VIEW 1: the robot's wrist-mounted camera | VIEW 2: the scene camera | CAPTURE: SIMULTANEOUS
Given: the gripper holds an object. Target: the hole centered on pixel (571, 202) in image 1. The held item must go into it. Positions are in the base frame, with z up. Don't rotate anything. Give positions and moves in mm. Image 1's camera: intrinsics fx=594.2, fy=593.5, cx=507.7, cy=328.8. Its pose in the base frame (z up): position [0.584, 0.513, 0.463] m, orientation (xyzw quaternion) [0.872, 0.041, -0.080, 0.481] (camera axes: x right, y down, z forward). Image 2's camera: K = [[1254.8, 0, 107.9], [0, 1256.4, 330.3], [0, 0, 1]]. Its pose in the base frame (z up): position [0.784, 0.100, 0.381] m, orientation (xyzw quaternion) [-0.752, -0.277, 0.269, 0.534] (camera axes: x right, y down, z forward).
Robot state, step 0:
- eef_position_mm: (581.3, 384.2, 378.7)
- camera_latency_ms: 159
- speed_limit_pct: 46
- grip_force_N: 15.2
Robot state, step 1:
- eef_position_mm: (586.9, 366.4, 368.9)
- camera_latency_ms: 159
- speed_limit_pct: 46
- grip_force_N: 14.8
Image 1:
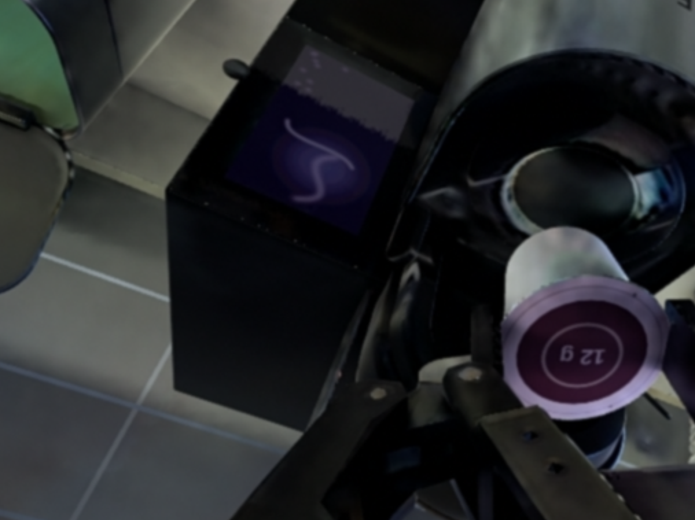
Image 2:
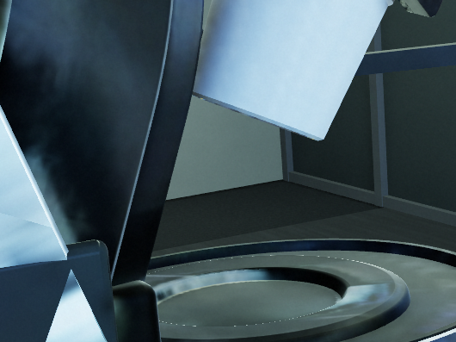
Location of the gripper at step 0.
(581.3, 384.2, 378.7)
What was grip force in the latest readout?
14.8 N
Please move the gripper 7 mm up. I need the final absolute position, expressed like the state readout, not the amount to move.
(586.9, 366.4, 375.9)
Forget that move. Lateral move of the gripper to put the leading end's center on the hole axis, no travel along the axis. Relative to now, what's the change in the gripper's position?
(-0.4, -9.9, 0.0)
